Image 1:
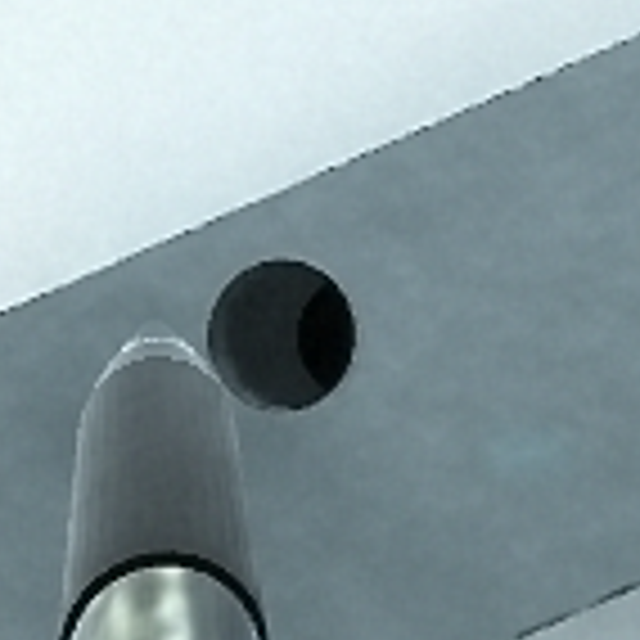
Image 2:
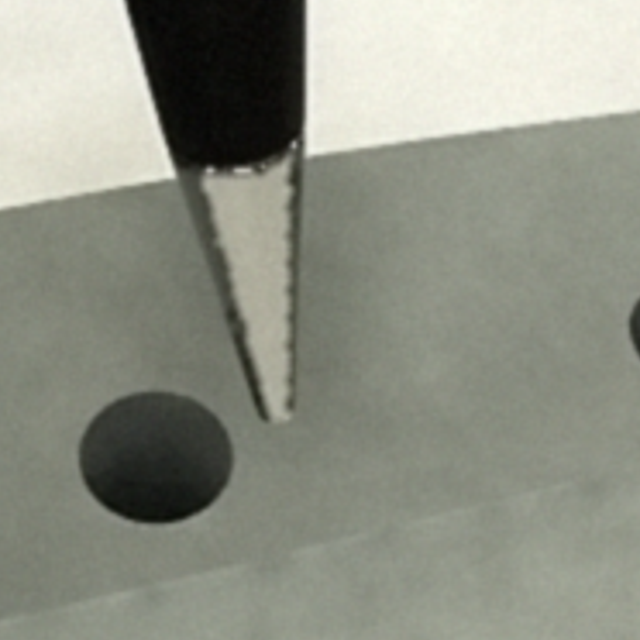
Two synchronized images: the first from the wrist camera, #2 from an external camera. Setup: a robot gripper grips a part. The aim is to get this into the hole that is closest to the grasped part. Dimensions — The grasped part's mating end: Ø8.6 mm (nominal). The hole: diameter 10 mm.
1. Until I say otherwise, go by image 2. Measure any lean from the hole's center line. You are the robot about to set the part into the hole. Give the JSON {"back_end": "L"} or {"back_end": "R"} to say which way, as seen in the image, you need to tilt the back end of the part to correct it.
{"back_end": "R"}

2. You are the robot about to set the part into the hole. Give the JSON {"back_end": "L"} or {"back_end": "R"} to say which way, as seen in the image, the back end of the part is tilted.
{"back_end": "L"}

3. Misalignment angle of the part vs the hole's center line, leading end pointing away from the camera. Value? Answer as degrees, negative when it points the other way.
-11.7

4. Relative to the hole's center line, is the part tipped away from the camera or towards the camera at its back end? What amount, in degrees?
away, 11.7°

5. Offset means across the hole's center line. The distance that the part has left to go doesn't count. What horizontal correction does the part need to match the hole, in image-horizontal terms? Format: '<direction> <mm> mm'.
left 7.3 mm

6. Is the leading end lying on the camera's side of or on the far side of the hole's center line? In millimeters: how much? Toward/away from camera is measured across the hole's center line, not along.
camera's side, 0.2 mm
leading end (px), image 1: [154, 337]
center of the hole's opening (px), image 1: [281, 335]
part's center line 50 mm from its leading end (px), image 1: [160, 542]
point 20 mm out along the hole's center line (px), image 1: [227, 335]
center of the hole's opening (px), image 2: [156, 455]
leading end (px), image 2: [276, 412]
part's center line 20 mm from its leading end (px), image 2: [235, 130]
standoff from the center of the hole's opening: 6.5 mm
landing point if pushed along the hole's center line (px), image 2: [267, 468]
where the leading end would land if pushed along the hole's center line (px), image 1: [174, 337]

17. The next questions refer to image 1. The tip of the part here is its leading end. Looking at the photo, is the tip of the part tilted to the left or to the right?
To the left.
